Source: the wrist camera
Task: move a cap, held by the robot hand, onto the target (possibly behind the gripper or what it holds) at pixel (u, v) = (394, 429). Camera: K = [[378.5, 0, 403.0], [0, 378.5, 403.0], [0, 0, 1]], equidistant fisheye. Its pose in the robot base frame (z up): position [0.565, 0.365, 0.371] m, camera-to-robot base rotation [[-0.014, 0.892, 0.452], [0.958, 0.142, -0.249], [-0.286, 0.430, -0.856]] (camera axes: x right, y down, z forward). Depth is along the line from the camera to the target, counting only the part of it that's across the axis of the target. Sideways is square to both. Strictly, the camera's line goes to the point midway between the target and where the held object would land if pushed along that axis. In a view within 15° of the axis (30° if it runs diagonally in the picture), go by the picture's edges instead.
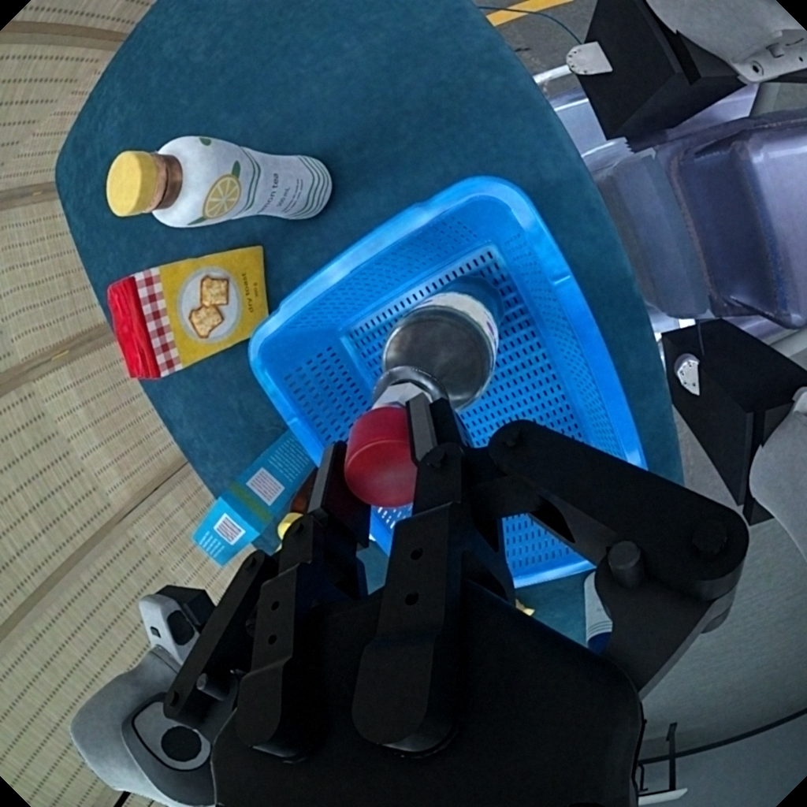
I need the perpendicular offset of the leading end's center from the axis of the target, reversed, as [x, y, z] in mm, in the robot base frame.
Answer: [-2.5, 0.5, 0.0]
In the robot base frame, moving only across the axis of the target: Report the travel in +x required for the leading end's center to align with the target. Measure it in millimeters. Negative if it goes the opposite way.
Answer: -2.5
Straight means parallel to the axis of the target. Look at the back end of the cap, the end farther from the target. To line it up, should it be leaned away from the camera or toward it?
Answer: Away
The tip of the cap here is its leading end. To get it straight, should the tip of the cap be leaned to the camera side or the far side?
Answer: Lean it 9° to the camera side.
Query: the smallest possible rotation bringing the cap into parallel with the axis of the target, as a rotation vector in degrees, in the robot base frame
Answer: [19, 0, 0]
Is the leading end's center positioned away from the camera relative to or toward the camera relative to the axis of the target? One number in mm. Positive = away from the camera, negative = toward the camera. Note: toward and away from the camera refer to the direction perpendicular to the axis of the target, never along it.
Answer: 2.4
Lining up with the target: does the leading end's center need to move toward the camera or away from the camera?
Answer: toward
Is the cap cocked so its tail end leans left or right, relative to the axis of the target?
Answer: right
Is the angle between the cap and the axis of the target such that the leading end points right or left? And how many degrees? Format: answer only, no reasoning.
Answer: left, 17°
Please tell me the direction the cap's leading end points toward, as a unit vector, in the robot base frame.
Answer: [0.01, -0.33, -0.95]
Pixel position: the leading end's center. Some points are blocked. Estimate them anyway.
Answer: (388, 442)
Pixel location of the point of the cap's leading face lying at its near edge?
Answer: (406, 409)
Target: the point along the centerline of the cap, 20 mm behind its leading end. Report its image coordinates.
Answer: (389, 475)
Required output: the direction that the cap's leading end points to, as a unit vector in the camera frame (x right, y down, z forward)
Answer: [-0.04, -0.45, 0.89]
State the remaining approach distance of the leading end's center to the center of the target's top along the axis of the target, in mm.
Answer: 5.2 mm
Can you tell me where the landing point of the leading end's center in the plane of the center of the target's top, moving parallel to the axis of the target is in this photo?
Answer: (393, 435)
